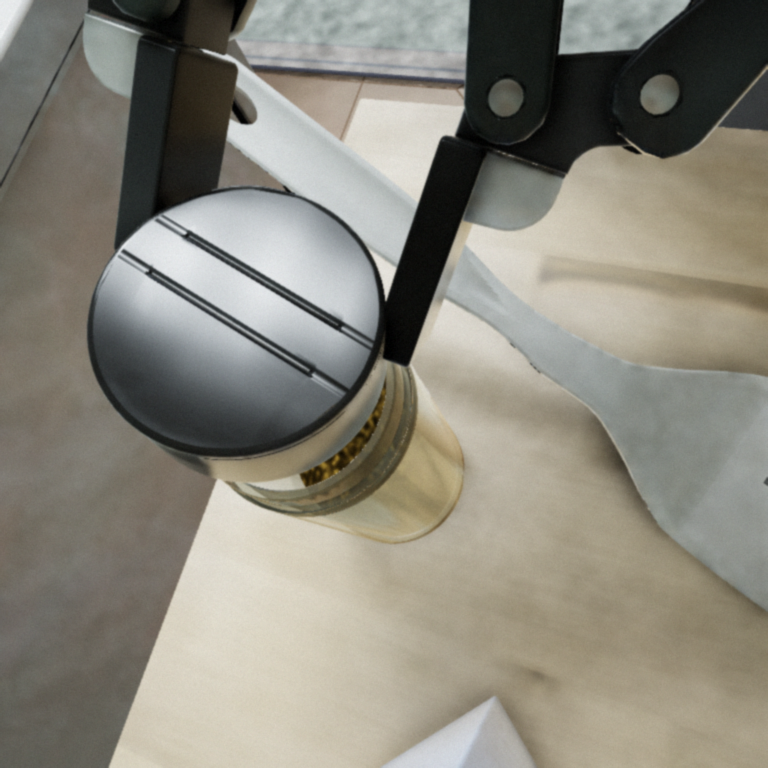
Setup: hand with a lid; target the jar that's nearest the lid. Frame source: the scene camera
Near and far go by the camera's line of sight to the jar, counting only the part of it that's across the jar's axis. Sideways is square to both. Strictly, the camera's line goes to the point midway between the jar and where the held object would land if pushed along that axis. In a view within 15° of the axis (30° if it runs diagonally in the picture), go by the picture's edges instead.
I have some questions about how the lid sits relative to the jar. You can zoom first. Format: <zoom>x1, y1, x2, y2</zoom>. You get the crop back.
<zoom>50, 190, 500, 640</zoom>
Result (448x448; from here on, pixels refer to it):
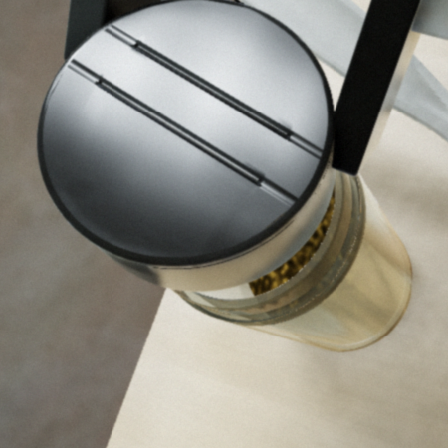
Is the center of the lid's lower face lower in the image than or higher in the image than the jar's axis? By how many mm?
1.7 mm higher
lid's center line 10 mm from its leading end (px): (197, 143)
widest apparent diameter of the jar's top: 221 px
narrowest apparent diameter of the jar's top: 193 px
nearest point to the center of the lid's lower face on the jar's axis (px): (221, 186)
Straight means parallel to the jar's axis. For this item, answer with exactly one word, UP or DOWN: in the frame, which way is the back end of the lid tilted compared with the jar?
UP
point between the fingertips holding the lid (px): (225, 118)
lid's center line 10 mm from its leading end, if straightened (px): (184, 145)
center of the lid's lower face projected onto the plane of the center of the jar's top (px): (224, 177)
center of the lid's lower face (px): (208, 164)
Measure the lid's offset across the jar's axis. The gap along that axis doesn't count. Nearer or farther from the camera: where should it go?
nearer
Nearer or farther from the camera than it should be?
farther
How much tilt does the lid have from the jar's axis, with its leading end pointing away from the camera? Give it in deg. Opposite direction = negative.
10
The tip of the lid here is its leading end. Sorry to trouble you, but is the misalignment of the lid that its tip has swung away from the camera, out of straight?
Yes
